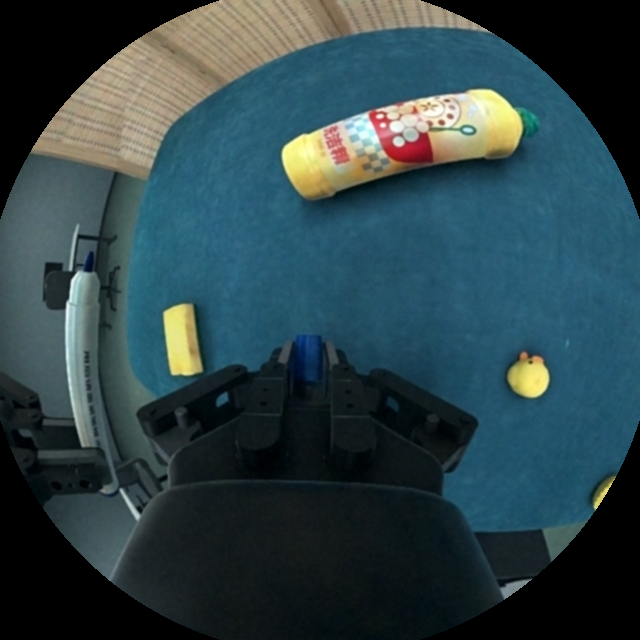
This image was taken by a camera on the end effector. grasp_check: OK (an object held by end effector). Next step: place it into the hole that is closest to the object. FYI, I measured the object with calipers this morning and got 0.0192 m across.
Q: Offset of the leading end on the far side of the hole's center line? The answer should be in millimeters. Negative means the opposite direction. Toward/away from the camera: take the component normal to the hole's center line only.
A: +12.3
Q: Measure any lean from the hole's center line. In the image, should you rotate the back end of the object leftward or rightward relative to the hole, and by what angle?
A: Rightward, 13°
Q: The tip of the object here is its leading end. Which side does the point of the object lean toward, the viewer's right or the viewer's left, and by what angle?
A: The viewer's right, 13°
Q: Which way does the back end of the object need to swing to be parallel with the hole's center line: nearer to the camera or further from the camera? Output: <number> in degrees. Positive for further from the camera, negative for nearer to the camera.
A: -14
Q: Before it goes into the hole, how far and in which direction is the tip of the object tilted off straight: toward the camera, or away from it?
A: 14° toward the camera
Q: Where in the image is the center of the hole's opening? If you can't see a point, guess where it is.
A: [306, 392]
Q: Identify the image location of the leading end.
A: [308, 378]
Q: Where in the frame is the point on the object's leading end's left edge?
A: [293, 378]
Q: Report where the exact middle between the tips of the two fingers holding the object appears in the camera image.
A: [308, 358]
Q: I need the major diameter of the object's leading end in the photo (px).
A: 29
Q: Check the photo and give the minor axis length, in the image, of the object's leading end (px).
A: 5
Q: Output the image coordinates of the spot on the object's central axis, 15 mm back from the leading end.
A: [308, 356]
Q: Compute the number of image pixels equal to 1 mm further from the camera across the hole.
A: 0.7
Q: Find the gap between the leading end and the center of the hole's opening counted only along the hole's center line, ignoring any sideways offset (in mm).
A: 4.1
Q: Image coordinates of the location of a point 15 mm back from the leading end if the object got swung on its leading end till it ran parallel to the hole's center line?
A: [313, 357]
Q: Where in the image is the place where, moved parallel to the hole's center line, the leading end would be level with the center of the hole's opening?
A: [306, 383]
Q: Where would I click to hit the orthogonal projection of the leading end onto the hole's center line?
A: [307, 386]
